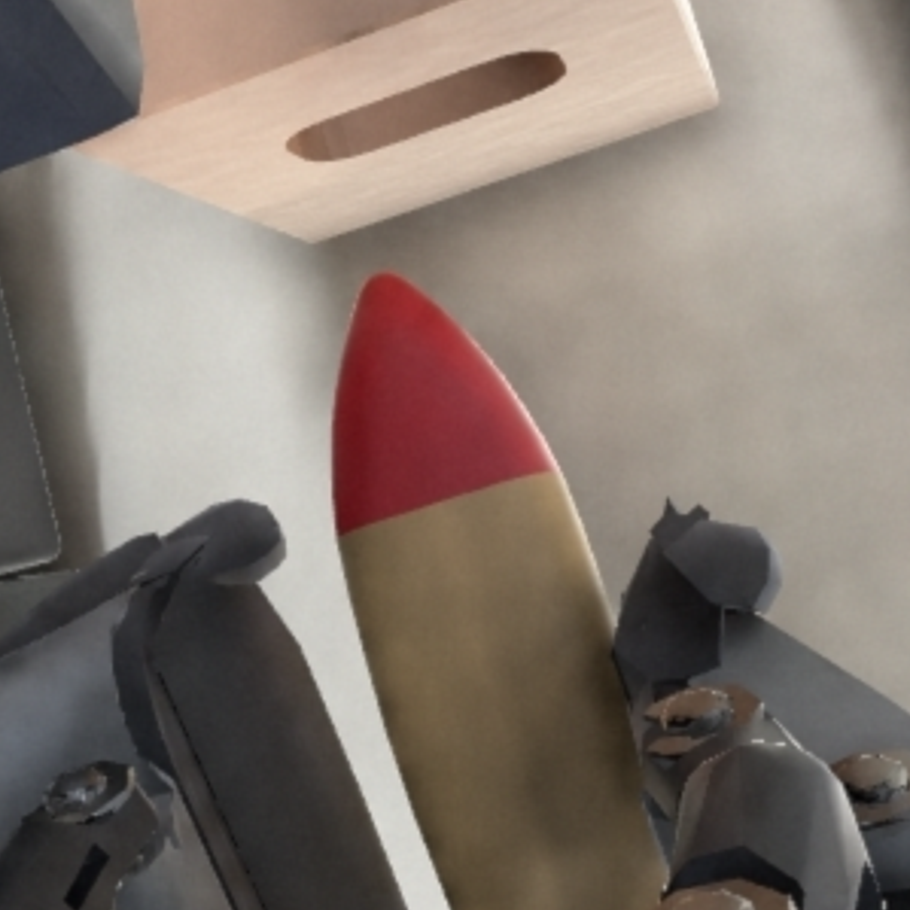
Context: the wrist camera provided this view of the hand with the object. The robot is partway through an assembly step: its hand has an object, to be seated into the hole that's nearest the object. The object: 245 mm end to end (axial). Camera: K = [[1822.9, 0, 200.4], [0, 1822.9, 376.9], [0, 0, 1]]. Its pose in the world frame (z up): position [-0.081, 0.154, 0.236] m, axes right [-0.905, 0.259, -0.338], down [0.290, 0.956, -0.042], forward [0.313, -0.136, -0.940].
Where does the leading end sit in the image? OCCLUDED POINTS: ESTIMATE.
(379,277)
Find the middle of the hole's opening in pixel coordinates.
(426,109)
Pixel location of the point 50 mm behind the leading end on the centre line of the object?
(523,754)
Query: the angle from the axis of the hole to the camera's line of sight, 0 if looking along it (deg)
76.1 deg
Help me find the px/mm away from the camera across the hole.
2.3
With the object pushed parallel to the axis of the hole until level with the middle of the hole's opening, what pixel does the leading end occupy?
(337,131)
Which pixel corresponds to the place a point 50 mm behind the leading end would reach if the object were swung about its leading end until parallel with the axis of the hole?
(516,753)
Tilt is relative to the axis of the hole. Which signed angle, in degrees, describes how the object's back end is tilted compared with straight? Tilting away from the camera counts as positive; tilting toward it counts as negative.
-5.1°
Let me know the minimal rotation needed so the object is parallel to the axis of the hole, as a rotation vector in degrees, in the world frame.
[-5, 0, -2]
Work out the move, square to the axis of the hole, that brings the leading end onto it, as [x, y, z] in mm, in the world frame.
[-8.9, 0.0, -3.8]
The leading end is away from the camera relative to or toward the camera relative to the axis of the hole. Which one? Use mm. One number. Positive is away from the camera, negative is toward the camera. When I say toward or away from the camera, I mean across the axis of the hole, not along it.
-2.1
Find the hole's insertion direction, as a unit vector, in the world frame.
[0.00, -1.00, 0.00]
